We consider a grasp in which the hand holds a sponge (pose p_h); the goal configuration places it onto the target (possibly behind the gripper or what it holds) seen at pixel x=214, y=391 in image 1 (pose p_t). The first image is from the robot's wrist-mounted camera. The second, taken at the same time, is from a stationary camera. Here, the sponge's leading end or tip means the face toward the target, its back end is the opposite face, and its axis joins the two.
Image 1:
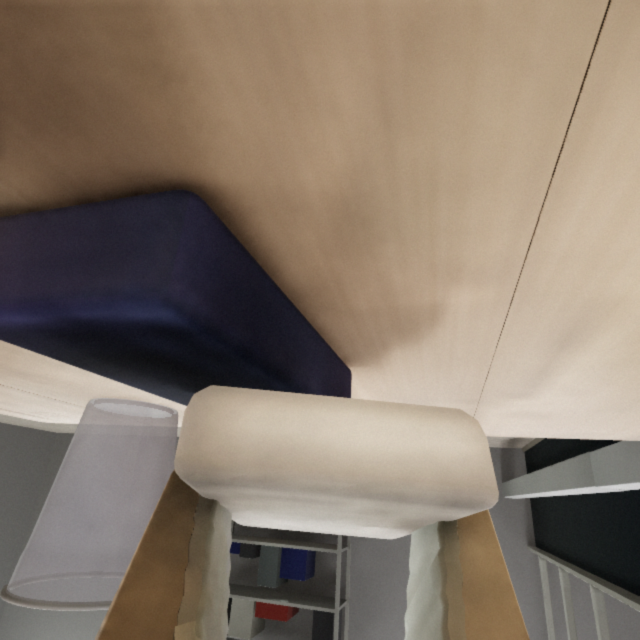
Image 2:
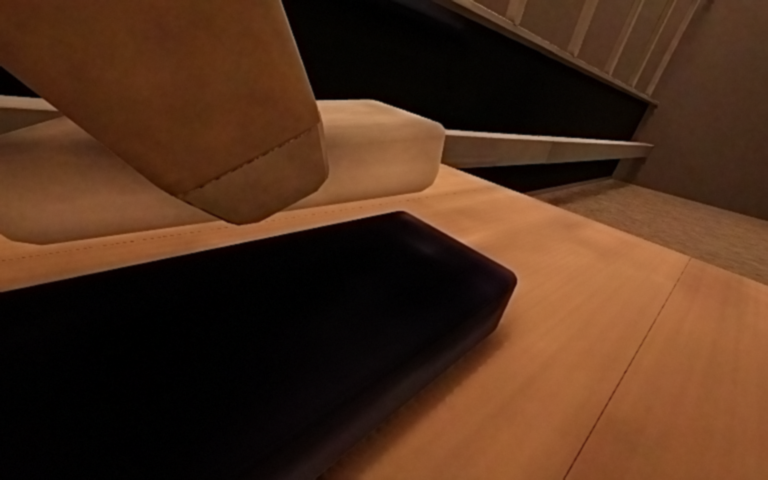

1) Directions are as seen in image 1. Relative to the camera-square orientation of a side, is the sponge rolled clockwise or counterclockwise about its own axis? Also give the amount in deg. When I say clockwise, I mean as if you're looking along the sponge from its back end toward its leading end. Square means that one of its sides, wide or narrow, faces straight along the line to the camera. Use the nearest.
2 degrees clockwise

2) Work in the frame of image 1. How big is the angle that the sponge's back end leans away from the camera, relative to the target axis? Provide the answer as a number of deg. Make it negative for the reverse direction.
-8

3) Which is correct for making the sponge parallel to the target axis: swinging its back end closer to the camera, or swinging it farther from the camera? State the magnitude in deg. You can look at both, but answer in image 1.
8 degrees farther

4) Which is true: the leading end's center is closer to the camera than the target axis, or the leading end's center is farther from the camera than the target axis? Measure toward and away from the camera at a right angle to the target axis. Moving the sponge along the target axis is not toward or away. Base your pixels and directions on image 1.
Closer

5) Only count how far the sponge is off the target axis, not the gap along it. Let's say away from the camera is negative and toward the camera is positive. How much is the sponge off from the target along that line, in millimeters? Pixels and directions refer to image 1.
+10.3 mm

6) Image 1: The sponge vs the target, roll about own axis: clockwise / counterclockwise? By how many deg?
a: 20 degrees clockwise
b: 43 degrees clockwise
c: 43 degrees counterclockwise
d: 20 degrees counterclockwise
a

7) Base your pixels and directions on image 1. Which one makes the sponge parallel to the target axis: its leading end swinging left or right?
Left

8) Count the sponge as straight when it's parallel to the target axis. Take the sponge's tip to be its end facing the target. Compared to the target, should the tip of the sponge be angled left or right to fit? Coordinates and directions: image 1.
Left.
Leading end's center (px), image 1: [325, 446]
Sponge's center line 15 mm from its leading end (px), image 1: [321, 499]
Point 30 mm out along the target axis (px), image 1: [198, 488]
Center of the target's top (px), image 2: [301, 287]
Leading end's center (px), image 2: [266, 180]
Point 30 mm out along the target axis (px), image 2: [303, 172]
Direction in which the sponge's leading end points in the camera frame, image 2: [-0.02, 0.85, 0.53]
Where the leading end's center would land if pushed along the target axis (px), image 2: [268, 223]
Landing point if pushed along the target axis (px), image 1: [328, 394]

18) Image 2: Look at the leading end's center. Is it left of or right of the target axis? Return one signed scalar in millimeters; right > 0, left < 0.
-8.9

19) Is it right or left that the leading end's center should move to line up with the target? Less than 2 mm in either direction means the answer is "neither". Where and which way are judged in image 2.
Right
